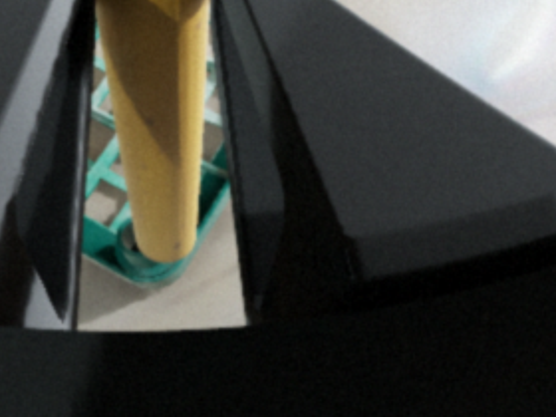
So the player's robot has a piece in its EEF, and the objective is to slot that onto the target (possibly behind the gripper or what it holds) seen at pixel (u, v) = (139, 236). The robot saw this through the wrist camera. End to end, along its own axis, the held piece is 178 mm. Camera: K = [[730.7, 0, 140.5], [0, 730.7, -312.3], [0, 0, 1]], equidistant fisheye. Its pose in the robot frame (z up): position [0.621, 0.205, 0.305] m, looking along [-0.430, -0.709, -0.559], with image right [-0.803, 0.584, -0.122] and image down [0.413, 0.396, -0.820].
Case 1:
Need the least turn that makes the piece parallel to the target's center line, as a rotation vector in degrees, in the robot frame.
[0, 6, 0]
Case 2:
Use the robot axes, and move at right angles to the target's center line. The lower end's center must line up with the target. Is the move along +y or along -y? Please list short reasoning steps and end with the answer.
Move right ≈ -9.3 mm, along [-0.81, 0.59, 0.00]
Move down in the image ≈ -1.6 mm, along [0.59, 0.81, 0.00]
y: -9.3 × 0.59 + -1.6 × 0.81 = -6.8 mm
So: -y
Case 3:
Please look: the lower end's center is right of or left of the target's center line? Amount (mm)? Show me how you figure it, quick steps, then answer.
Lower end at (165, 236), target at (139, 236)
Gap along the axis ≈ 4.3 mm
Pushed straight on, it lands at (167, 239)
Its miss has a component of 27.9 px right
Scale that way ≈ 2.99 px/mm
Offset = 27.9 / 2.99 = 9.3 mm
So: 9.3 mm right
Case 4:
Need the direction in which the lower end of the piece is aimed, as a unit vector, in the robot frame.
[0.10, 0.00, -0.99]
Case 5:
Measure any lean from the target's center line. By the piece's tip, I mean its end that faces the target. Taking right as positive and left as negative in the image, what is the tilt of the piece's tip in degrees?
-5°
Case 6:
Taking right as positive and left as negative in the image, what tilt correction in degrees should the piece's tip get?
5°
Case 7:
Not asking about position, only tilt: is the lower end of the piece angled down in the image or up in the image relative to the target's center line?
down
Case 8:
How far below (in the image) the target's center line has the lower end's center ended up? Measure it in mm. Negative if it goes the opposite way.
1.6
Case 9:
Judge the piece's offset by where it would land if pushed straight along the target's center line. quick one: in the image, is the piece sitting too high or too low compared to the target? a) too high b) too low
b
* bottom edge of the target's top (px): (139, 257)
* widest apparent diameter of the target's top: 46 px
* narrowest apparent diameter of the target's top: 41 px
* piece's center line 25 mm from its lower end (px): (164, 215)
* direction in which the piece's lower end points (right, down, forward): [0.04, 0.86, 0.51]
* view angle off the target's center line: 15°
